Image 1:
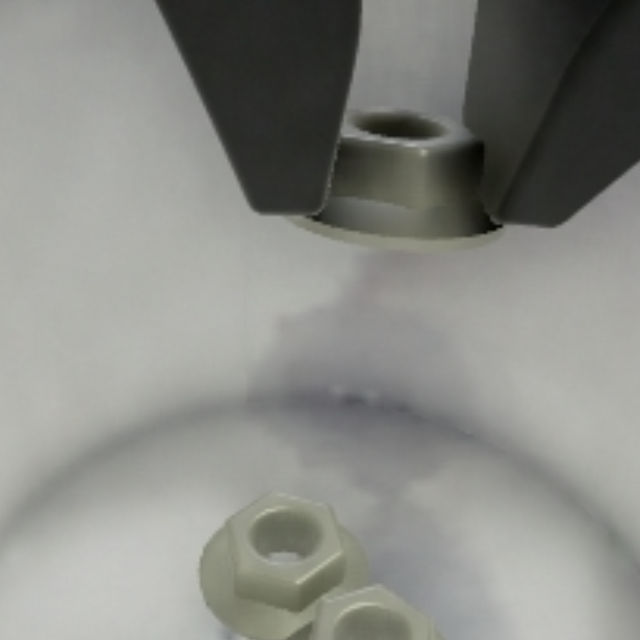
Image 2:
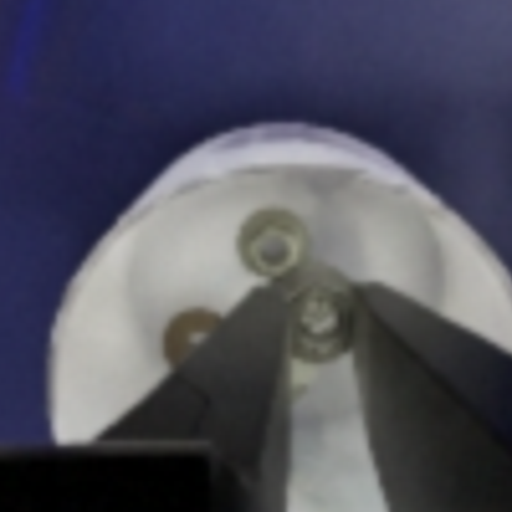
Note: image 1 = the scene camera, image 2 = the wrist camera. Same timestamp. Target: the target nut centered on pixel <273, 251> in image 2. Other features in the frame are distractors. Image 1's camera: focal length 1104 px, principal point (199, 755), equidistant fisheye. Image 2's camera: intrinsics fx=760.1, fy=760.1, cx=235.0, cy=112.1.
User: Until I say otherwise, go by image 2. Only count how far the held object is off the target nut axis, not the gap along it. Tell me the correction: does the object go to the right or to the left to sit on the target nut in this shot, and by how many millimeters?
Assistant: To the left, 5.9 millimeters
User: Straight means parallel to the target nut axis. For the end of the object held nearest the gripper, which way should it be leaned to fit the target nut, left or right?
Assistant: left
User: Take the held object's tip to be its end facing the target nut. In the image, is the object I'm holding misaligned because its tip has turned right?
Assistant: No
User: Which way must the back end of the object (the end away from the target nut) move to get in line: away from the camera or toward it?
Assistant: Away from the camera
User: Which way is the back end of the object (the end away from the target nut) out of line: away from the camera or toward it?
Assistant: Toward it
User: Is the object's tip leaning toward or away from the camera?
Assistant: It's leaning away from the camera.
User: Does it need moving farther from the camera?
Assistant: Yes.
